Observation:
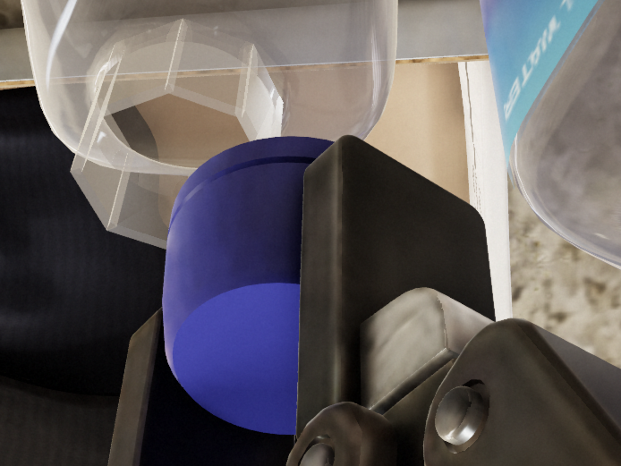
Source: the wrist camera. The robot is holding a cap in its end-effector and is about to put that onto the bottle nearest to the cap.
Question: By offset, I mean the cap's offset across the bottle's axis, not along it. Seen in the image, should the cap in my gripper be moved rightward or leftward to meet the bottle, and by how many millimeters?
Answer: Leftward, 16.3 mm
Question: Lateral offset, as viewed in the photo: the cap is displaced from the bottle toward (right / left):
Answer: Right
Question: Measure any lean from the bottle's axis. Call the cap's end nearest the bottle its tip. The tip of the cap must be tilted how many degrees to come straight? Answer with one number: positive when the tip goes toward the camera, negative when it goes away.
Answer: -7°
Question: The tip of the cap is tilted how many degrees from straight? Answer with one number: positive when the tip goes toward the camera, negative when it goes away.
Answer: +7°
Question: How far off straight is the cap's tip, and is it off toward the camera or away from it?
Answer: 7°, toward the camera
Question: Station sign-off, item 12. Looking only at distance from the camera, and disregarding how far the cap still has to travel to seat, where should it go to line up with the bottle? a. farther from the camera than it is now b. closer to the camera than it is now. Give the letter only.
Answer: b
